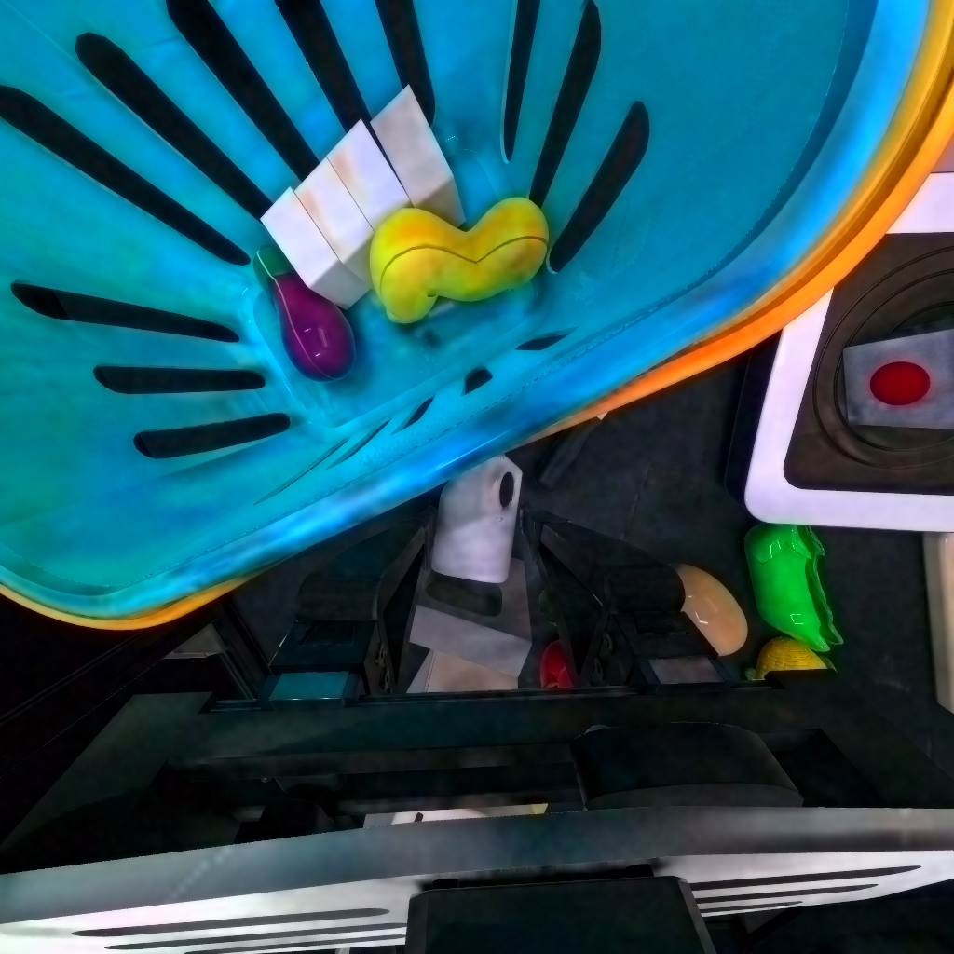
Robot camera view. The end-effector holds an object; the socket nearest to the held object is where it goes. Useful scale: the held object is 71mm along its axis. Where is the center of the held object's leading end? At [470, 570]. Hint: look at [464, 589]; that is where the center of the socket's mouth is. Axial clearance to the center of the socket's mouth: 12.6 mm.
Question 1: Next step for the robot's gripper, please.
Swing the object's rear end 9.8 degrees right and 11.6 degrees toward the camera, pivoting on its leading end. Then push it straight in.
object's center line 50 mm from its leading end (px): [482, 480]
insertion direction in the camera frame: [-0.28, 0.93, 0.25]
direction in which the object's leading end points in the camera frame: [-0.13, 0.99, 0.04]
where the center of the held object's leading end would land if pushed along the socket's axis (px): [464, 589]
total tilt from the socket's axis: 15.1 degrees
